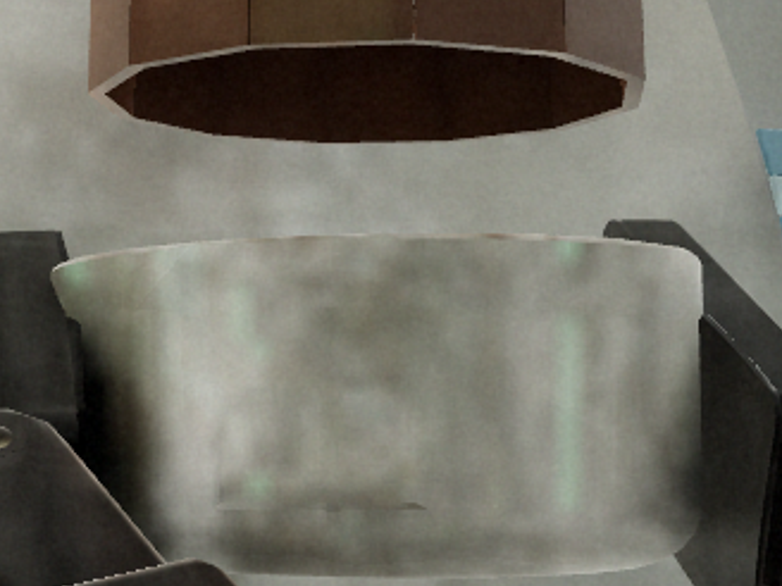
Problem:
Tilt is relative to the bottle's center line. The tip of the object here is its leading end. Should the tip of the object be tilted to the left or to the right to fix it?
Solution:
The tip should be tilted to the right.

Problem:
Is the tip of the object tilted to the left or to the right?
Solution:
The tip is tilted to the left.

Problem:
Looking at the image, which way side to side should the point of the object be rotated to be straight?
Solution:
Right
